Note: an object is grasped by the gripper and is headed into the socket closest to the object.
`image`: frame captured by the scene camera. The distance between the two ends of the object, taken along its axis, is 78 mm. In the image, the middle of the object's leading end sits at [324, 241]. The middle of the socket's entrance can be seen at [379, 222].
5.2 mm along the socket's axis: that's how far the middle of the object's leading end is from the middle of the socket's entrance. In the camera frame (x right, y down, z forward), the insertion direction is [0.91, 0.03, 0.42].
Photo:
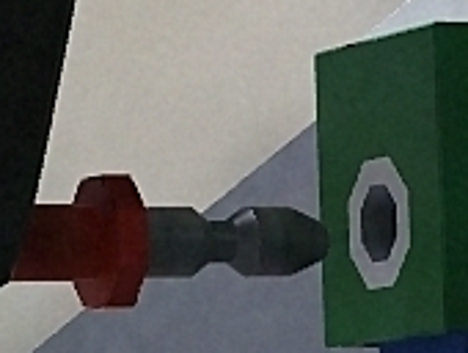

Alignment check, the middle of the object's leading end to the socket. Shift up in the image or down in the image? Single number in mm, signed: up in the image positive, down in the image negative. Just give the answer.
1.6
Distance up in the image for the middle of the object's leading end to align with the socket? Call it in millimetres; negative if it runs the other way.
1.6
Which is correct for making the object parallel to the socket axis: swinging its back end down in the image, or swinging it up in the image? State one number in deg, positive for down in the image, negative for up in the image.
-1
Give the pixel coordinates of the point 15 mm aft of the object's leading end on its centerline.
[162, 242]
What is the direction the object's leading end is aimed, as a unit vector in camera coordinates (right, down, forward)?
[0.91, 0.02, 0.41]
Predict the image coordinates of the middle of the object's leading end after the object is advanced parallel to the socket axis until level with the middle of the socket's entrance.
[379, 241]
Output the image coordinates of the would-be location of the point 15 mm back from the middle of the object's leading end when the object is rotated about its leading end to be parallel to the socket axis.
[163, 240]
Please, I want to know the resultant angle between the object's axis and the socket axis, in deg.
1
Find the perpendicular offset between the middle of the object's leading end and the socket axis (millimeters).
1.6
